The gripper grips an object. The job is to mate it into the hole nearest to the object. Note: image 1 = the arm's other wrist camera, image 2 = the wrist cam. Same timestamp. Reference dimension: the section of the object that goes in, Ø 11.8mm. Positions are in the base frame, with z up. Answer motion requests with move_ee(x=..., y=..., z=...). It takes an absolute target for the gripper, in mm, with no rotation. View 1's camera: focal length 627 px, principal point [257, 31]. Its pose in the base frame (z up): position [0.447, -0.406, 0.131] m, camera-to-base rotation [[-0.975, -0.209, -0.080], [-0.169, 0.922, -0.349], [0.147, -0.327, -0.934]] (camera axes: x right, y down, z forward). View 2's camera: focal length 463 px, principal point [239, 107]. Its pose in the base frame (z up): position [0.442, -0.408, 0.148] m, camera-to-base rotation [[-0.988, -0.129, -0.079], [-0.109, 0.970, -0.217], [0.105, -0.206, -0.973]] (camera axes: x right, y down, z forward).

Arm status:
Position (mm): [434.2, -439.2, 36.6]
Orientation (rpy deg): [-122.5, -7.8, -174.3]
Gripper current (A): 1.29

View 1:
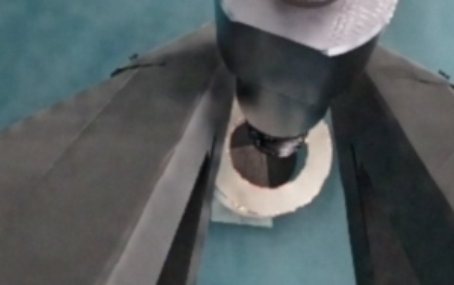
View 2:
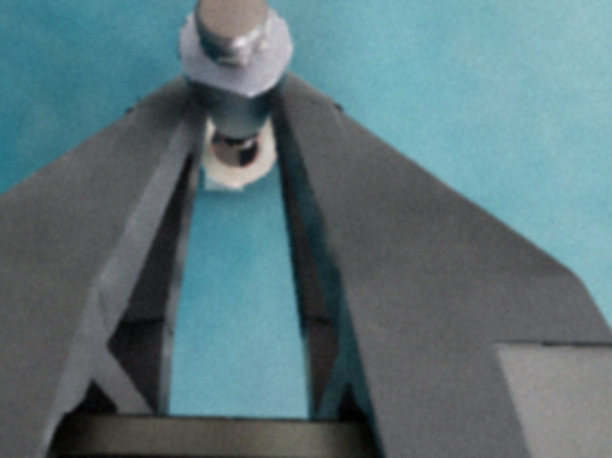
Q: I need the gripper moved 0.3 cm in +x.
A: move_ee(x=437.2, y=-439.2, z=36.6)
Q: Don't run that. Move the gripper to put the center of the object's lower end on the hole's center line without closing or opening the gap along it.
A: move_ee(x=434.2, y=-436.7, z=36.6)
